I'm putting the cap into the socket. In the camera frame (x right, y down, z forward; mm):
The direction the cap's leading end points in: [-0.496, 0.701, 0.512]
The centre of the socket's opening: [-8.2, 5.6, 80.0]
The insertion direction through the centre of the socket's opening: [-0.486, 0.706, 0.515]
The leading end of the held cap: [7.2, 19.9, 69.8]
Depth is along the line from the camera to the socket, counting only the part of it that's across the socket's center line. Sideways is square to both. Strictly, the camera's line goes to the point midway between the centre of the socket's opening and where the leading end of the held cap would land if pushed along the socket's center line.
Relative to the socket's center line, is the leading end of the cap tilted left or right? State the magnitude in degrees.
Left, 1°

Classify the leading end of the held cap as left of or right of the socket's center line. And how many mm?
Right, 22 mm

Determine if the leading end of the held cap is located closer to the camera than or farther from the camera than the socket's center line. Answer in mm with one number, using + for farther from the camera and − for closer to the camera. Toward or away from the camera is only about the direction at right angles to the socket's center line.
-8
